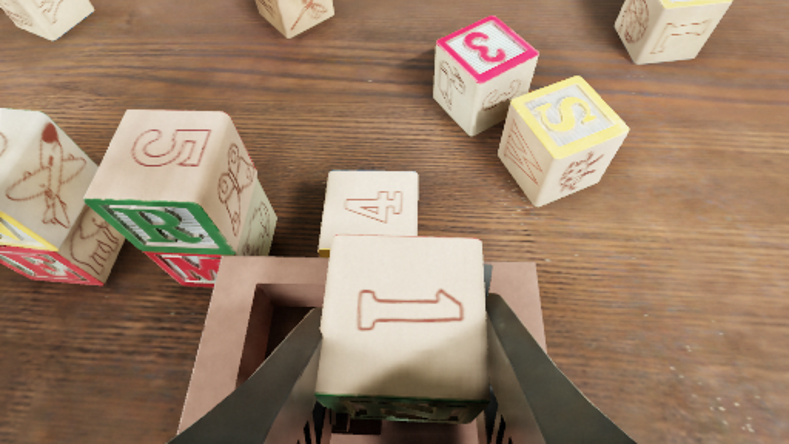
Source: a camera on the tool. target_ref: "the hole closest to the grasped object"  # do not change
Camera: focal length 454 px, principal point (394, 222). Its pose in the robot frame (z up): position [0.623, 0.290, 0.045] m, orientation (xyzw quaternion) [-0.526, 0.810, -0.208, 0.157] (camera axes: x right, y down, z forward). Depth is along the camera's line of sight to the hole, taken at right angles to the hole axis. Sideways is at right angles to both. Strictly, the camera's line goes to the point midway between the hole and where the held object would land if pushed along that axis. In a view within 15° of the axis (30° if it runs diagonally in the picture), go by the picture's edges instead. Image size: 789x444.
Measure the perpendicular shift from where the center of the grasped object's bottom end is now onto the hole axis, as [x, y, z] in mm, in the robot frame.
[9.9, 20.2, 0.0]
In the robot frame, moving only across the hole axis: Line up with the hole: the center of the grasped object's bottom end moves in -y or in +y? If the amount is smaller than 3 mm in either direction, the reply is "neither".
+y
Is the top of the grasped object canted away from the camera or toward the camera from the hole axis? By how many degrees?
0°
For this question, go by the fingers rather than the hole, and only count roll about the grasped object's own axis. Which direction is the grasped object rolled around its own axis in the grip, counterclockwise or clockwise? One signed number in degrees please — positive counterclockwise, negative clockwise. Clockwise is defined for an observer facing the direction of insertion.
-3
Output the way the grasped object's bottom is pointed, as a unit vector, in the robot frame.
[0.01, 0.01, -1.00]
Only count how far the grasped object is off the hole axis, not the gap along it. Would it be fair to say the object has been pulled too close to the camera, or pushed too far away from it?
pulled
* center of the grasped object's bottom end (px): (404, 351)
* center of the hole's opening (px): (313, 352)
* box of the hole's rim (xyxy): [226, 282, 388, 435]
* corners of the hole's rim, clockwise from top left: (256, 282), (388, 285), (381, 435), (226, 429)
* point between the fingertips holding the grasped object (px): (403, 326)
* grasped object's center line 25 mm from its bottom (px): (403, 317)
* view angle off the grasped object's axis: 14°
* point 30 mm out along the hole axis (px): (282, 311)
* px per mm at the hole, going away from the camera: 4.0
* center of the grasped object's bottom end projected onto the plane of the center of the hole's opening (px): (405, 356)
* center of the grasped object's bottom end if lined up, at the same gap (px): (309, 347)
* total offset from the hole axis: 0.0225 m
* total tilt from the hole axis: 0°
